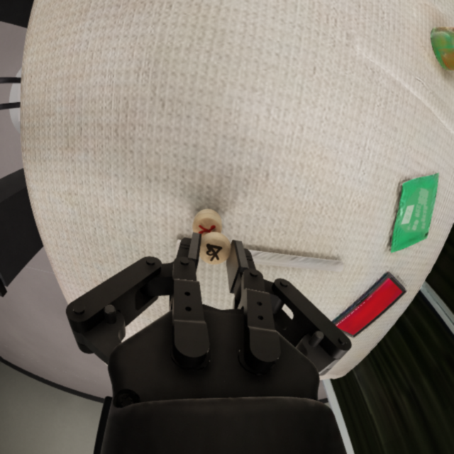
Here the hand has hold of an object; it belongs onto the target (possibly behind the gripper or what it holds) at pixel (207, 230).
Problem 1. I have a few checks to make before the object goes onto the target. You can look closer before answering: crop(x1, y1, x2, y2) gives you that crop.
crop(150, 170, 250, 270)
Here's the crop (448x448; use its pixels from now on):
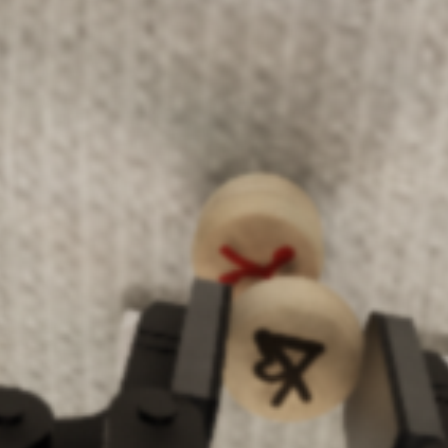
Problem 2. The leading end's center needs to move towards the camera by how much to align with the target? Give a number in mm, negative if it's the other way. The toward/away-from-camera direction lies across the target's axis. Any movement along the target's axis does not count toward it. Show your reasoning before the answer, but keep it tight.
Leading end at (289, 333), target at (257, 269)
Gap along the axis ≈ 15.8 mm
Pushed straight on, it lands at (288, 287)
Its miss has a component of 16.9 px away from the camera
Scale that way ≈ 4.66 px/mm
Offset = 16.9 / 4.66 = 3.6 mm
=> 3.6
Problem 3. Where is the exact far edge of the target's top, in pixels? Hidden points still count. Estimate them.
(256, 323)
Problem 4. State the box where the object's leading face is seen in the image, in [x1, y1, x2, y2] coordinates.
[221, 272, 357, 389]
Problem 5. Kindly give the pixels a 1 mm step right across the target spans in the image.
5.4
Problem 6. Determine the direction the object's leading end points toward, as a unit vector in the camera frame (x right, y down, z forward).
[-0.06, -0.45, 0.89]
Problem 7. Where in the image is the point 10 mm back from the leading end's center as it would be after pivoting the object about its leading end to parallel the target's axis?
(289, 365)
